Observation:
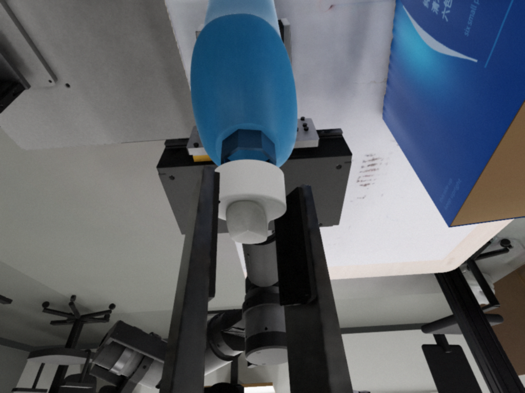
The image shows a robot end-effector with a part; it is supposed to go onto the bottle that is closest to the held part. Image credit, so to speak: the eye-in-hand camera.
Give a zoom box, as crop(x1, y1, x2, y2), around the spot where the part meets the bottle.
crop(180, 130, 320, 270)
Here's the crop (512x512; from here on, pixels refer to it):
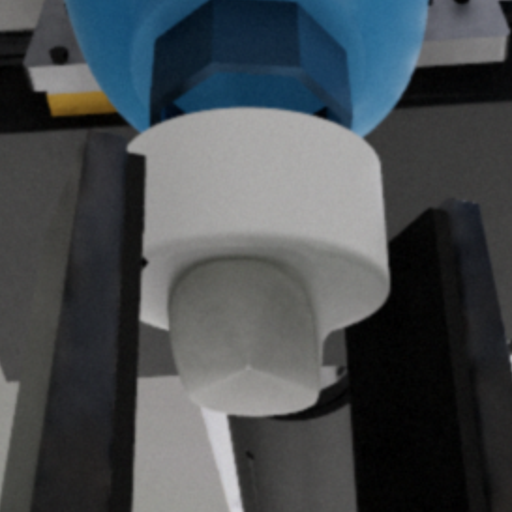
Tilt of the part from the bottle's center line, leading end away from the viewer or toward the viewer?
toward
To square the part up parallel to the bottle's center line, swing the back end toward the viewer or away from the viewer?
toward
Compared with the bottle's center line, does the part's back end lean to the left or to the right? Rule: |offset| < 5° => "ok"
ok
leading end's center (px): (251, 175)
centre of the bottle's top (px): (249, 141)
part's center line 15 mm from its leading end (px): (249, 290)
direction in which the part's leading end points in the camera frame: [-0.01, -0.92, 0.40]
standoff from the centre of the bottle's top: 5.9 mm
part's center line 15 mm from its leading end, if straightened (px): (252, 272)
